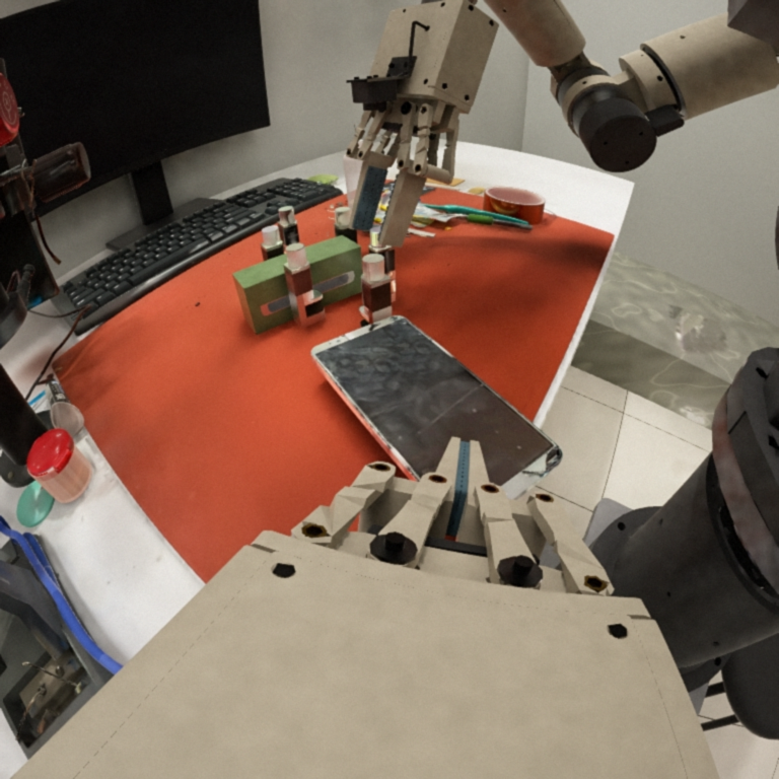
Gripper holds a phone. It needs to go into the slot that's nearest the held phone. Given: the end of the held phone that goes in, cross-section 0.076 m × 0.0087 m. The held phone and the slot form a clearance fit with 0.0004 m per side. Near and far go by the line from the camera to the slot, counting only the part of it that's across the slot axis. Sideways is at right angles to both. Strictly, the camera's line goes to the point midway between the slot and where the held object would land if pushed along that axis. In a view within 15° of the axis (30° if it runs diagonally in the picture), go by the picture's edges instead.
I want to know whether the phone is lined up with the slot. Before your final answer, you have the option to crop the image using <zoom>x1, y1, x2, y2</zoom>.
<zoom>210, 140, 670, 600</zoom>
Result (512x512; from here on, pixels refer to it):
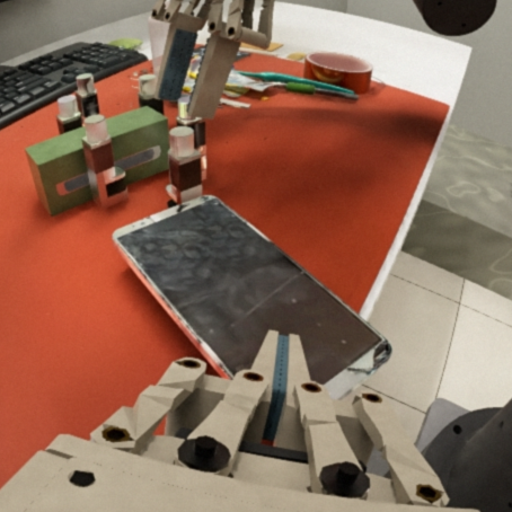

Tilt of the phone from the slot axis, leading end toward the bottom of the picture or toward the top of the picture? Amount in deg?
1 degree up

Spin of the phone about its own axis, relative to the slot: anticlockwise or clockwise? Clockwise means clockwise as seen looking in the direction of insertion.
clockwise

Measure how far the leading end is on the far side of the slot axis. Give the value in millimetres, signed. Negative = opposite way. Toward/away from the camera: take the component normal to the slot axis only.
-3.1

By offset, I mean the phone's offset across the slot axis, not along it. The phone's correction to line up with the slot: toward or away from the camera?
Away
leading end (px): [162, 215]
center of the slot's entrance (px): [110, 169]
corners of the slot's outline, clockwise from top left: [63, 182], [153, 147], [154, 158], [66, 193]
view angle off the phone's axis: 44 degrees
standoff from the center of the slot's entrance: 77.9 mm
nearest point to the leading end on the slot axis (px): [164, 218]
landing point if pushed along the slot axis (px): [108, 167]
